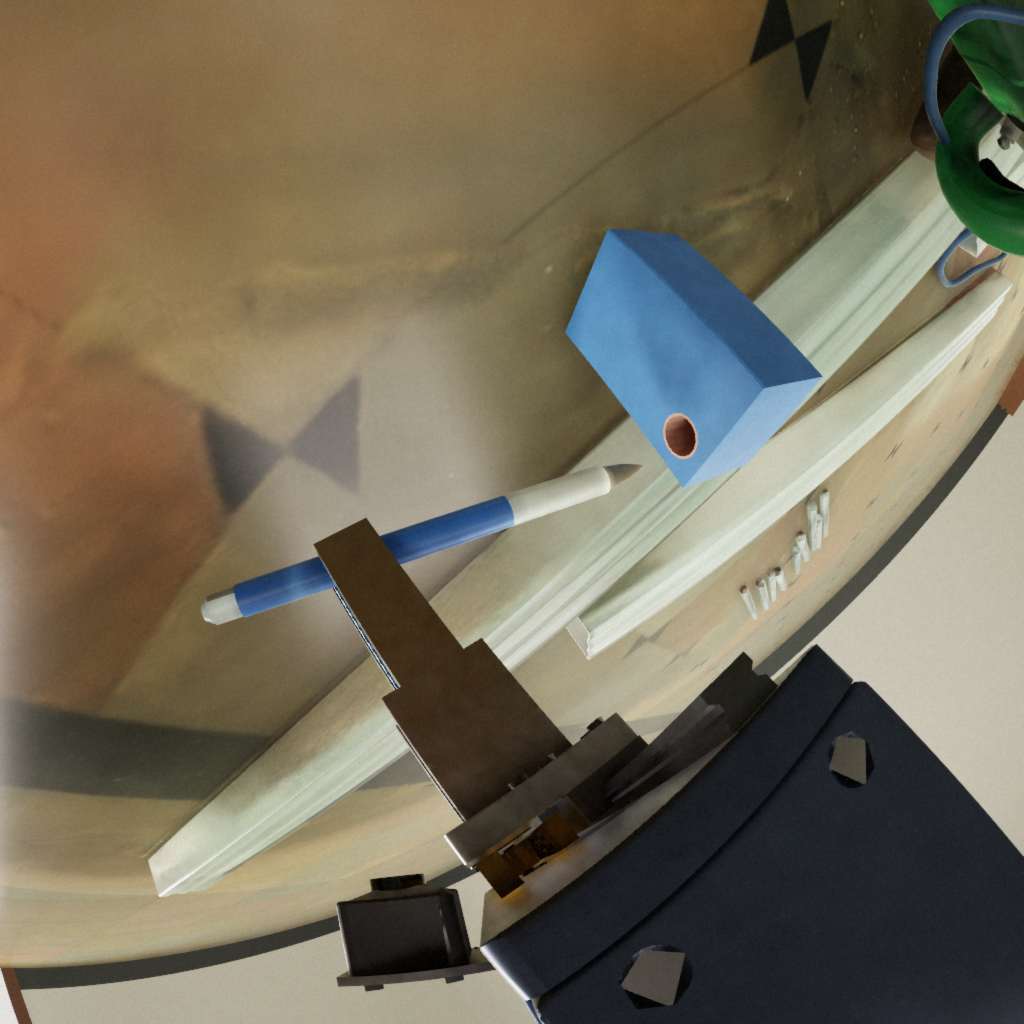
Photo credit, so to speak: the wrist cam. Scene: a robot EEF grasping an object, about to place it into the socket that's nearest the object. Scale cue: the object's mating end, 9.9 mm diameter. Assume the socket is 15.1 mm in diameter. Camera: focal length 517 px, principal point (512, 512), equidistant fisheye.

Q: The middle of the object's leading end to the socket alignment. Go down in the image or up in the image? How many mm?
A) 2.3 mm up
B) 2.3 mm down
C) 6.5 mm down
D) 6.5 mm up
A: D
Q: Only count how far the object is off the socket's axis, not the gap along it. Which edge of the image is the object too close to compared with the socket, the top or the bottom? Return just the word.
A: bottom
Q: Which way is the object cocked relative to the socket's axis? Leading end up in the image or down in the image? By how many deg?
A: up, 1°
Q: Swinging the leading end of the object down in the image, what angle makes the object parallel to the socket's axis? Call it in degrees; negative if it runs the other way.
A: 1
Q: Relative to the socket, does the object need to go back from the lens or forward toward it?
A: Forward toward the lens, 3.2 mm.
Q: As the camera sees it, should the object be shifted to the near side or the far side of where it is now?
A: the near side
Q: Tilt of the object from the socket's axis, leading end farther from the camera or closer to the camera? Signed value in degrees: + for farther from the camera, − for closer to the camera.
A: -8
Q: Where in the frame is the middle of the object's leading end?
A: (641, 466)
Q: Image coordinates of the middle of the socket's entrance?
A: (680, 436)
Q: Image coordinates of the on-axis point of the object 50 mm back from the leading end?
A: (513, 509)
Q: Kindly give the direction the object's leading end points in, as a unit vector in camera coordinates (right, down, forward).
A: [0.90, -0.30, 0.32]
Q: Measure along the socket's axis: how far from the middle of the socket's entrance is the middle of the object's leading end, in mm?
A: 19.6 mm
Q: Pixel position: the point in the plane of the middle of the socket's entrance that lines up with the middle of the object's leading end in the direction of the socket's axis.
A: (679, 454)
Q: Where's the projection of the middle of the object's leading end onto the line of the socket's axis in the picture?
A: (642, 446)
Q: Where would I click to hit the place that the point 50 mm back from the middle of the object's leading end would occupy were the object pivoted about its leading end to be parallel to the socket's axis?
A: (520, 503)
